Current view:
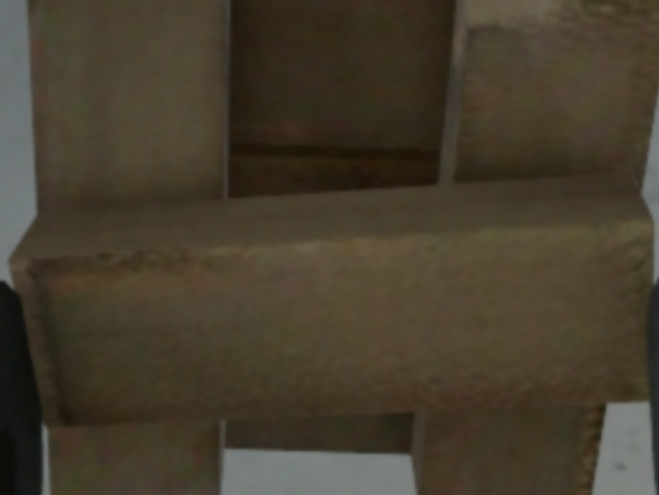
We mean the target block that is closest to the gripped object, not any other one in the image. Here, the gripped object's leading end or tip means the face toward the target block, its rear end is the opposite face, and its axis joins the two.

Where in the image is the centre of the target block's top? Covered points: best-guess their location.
[329, 236]
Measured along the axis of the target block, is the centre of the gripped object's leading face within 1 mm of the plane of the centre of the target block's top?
no
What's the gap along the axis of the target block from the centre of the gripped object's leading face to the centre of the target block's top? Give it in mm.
15.5 mm
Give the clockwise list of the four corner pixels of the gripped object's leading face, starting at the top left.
[37, 210], [632, 170], [632, 342], [70, 370]
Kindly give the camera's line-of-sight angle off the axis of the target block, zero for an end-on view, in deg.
23
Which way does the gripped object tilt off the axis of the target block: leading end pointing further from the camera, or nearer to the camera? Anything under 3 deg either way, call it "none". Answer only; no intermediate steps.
none
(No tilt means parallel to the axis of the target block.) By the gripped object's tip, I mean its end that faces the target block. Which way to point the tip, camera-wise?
Away from the camera.
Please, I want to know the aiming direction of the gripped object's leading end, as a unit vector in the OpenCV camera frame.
[0.09, -0.38, 0.92]
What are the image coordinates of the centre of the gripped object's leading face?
[334, 276]
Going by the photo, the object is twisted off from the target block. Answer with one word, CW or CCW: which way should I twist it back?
CW
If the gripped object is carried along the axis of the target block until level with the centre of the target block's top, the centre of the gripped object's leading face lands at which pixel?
[330, 226]
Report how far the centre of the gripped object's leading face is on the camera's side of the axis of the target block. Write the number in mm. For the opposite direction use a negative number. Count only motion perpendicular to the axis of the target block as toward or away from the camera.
1.5
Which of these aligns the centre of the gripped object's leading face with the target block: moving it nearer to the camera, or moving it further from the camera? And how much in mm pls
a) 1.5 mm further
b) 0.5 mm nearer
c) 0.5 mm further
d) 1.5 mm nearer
a
